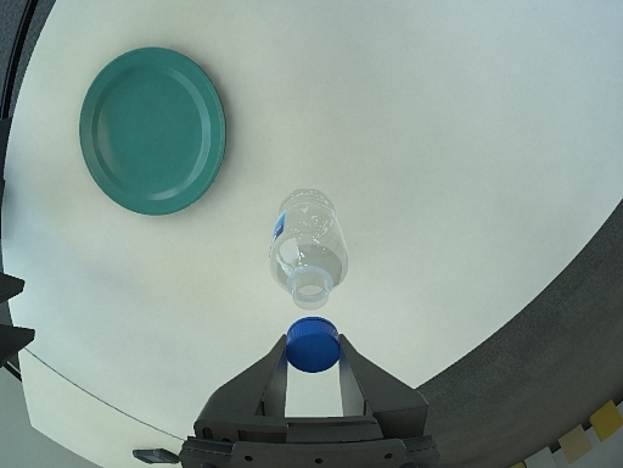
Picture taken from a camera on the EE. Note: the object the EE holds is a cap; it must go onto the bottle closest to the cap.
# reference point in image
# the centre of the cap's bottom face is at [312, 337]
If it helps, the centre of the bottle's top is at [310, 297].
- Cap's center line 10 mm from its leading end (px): [313, 348]
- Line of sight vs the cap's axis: 36 degrees
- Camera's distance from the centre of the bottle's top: 19.4 cm
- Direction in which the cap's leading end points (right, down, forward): [-0.03, -0.28, 0.96]
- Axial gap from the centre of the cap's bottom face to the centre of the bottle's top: 33 mm
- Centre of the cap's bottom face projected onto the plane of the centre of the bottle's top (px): [310, 300]

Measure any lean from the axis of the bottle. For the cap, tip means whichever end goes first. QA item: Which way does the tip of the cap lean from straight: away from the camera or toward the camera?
The tip leans 12° away from the camera.

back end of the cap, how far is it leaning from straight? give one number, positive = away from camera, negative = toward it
-12°

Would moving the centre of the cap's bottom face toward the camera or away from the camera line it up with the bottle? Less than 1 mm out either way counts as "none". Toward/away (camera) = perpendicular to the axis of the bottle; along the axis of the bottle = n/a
Toward

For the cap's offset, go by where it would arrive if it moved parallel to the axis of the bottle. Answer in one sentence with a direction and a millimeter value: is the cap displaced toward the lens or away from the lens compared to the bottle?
It is displaced 3 mm away from the lens.
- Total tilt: 12 degrees
